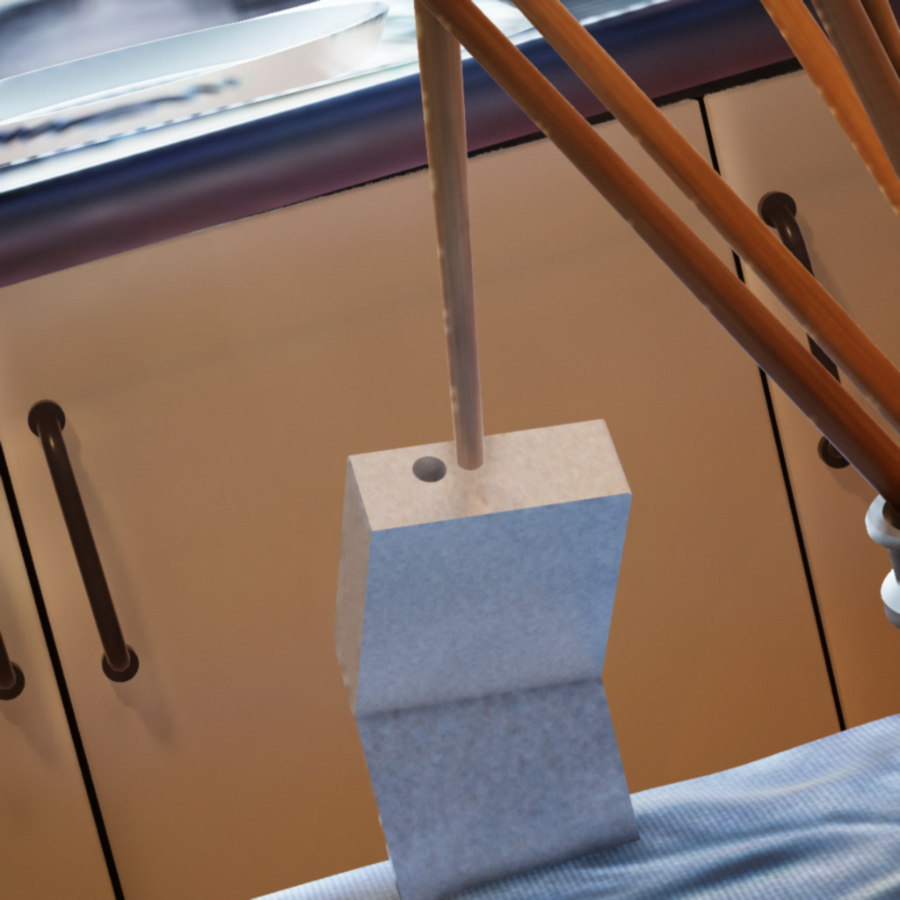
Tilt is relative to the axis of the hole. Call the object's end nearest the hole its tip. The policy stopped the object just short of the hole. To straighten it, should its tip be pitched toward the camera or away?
Its tip should be pitched away from the camera.

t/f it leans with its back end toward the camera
false

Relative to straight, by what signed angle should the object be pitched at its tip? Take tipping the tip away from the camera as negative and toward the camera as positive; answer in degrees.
-4°

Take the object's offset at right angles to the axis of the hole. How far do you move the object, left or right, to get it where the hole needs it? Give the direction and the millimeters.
8 mm left

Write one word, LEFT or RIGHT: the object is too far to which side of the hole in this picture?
RIGHT

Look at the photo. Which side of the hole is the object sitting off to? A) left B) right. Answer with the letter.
B

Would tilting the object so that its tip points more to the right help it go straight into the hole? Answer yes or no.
no

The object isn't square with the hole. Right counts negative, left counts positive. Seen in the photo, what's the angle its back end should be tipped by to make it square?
-8°

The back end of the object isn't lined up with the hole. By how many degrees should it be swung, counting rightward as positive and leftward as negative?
+8°

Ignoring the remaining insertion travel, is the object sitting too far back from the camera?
No.

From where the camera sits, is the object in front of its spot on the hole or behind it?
in front
